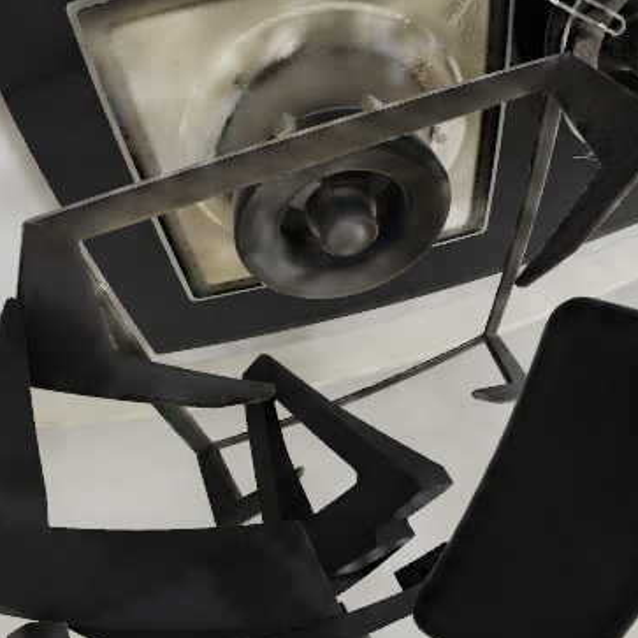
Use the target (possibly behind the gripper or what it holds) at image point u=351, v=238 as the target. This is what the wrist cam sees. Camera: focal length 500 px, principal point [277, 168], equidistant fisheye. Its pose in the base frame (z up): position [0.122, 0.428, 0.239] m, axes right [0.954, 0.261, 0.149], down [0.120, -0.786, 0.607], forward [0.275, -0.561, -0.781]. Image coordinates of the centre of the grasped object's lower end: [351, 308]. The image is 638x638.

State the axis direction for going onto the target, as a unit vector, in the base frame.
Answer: [0.00, 0.00, -1.00]

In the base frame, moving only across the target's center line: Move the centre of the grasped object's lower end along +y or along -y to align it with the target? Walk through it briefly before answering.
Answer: Move right ≈ 11.3 mm, along [0.84, 0.54, 0.00]
Move farther from the camera ≈ 0.3 mm, along [0.54, -0.84, 0.00]
y: 11.3 × 0.54 + 0.3 × -0.84 = 5.9 mm
Answer: +y

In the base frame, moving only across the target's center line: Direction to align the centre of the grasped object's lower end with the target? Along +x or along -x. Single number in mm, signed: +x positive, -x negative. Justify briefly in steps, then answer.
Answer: Move right ≈ 11.3 mm, along [0.84, 0.54, 0.00]
Move farther from the camera ≈ 0.3 mm, along [0.54, -0.84, 0.00]
x: 11.3 × 0.84 + 0.3 × 0.54 = 9.7 mm
Answer: 9.7

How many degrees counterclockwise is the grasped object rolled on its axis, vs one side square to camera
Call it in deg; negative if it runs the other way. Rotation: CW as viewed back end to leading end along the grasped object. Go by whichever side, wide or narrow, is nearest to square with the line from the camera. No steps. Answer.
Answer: -14

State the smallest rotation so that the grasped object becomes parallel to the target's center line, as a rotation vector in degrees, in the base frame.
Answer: [3, -9, 0]

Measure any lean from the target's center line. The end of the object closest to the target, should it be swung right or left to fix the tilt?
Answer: It should be swung right.

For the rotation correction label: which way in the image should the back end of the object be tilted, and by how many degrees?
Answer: Left, 9°

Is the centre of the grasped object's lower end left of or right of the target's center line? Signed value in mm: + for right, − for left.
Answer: -11.3

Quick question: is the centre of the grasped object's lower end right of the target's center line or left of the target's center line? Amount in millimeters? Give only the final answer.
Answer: 11.3 mm left

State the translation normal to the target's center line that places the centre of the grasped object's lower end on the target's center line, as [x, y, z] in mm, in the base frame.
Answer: [9.6, 5.9, 0.0]
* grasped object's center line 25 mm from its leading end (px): [372, 348]
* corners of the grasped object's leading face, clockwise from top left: [17, 220], [572, 48], [495, 334], [196, 454]
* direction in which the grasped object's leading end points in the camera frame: [-0.31, -0.57, 0.76]
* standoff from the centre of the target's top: 44.1 mm
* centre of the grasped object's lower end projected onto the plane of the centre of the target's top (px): [331, 244]
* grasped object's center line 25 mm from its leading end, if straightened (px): [364, 351]
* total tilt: 10°
